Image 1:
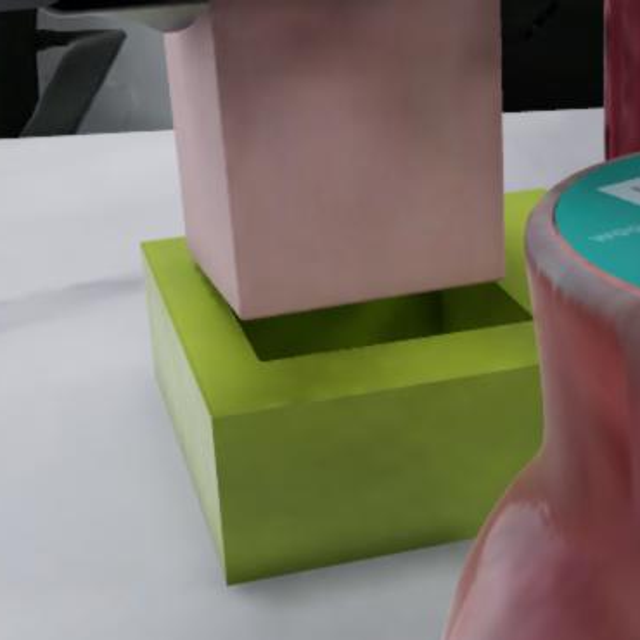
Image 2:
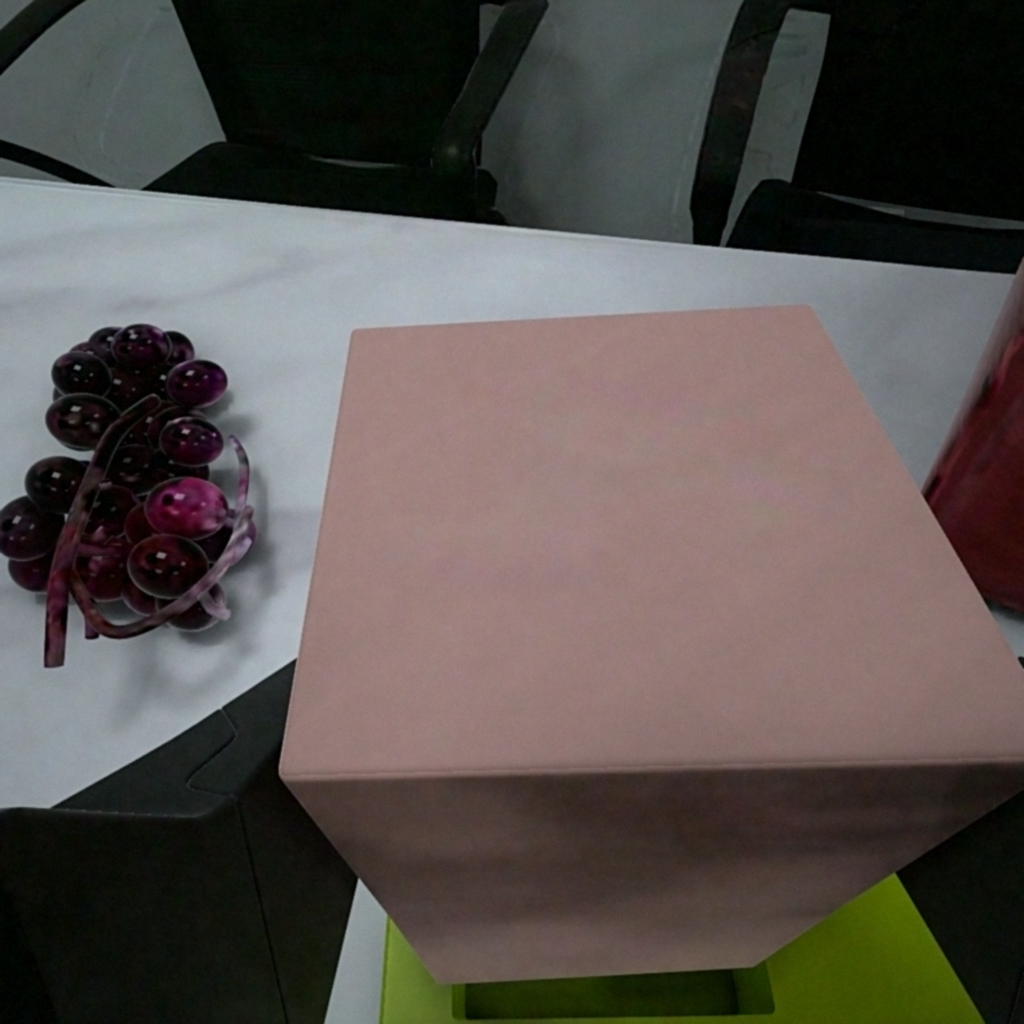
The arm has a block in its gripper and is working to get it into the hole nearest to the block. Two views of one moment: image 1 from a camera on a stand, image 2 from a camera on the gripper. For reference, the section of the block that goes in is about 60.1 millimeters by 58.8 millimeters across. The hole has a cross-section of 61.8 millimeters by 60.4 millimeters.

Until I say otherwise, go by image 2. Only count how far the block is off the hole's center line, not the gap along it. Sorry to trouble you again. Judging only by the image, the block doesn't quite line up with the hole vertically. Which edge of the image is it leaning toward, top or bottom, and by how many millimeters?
Top, 5.0 mm
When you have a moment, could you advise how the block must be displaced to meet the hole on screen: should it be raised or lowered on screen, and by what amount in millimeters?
Lowered, 5.0 mm
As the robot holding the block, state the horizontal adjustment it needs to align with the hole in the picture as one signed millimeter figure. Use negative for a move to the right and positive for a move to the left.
-4.2 mm
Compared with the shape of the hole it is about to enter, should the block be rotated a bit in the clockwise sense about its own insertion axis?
Yes
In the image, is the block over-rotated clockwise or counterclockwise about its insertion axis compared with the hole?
counterclockwise
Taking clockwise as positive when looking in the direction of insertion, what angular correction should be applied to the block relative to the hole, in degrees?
1.6°
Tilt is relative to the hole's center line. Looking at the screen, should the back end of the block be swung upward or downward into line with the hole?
downward
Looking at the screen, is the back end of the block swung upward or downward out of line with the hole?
upward
